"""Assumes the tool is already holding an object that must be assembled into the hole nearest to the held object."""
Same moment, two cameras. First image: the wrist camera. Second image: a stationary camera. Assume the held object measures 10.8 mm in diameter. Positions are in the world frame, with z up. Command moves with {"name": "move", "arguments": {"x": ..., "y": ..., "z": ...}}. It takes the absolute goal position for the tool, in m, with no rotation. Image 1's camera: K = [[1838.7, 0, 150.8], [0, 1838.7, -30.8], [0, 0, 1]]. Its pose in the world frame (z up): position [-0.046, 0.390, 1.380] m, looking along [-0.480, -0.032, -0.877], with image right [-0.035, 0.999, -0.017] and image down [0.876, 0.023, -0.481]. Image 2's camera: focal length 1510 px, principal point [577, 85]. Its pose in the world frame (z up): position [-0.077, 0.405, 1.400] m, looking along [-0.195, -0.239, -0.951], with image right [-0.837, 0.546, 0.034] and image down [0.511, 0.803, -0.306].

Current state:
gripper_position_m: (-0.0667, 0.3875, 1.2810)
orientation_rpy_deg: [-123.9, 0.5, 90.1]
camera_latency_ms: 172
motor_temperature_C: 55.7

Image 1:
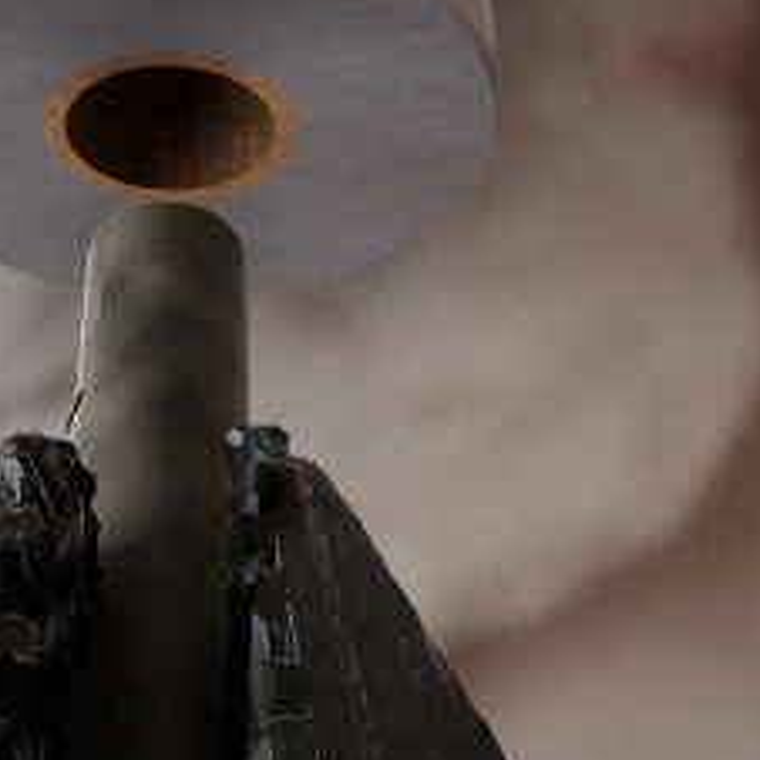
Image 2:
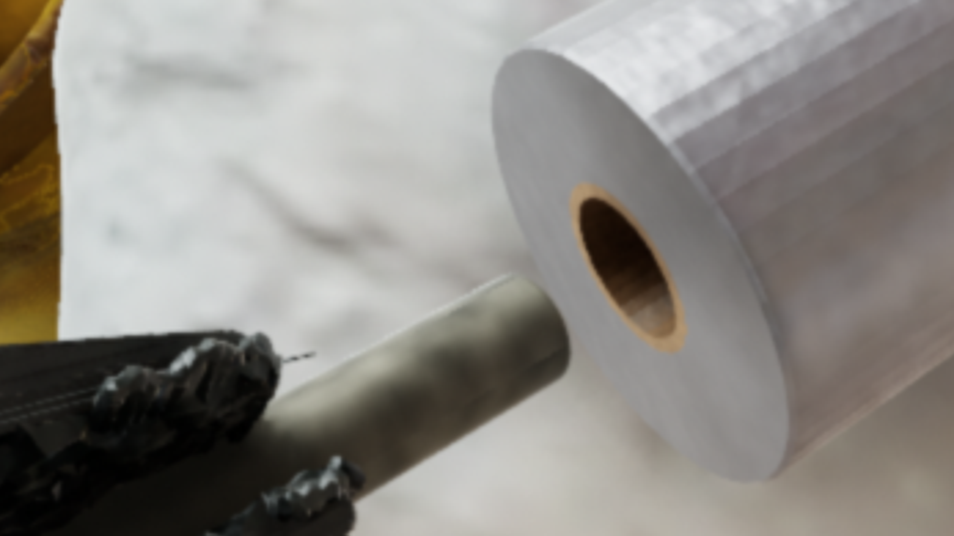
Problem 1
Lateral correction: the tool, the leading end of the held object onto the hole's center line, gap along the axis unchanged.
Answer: {"name": "move", "arguments": {"x": -0.0666, "y": 0.3873, "z": 1.2806}}
